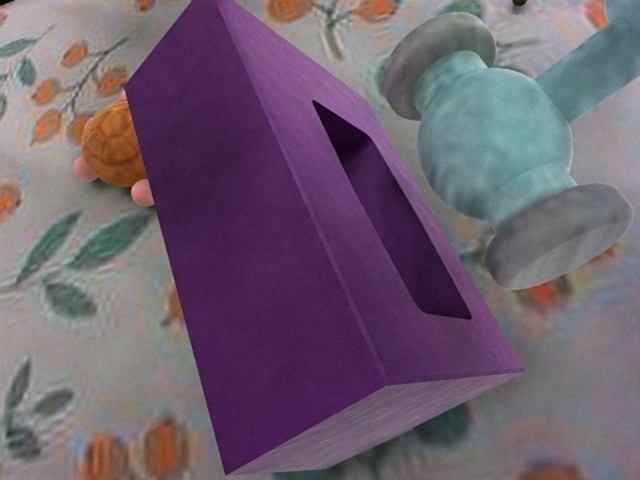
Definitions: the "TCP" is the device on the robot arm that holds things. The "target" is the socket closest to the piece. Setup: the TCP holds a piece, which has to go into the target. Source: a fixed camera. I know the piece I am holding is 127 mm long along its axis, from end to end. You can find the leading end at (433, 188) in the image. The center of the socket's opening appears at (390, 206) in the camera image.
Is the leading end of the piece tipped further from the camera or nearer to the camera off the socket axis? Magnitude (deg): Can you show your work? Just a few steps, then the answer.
Leading end at (433, 188)
50 mm back along its center line: (603, 65)
If it were straight, that would be at (602, 62)
The difference has a component of 0.4 px further from the camera
At about 0.74 px/mm, that's 0.4 / 0.74 = 0.5 mm
Its rear end leans asin(0.5 / 50) = 1° that way, so its leading end points nearer to the camera
=> 1 degree nearer

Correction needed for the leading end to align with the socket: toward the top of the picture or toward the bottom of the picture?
up

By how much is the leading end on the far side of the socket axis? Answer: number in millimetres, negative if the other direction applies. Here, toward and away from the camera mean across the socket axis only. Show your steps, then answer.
Leading end at (433, 188), socket at (390, 206)
Gap along the axis ≈ 12.4 mm
Pushed straight in, it lands at (399, 213)
Its miss has a component of 2.6 px further from the camera
Scale that way ≈ 0.98 px/mm
Offset = 2.6 / 0.98 = 2.7 mm
=> 2.7

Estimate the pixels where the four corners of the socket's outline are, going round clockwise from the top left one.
(305, 94), (373, 138), (477, 320), (416, 312)

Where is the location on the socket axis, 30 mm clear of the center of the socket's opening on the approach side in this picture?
(478, 139)

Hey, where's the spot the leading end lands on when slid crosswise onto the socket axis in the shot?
(424, 179)
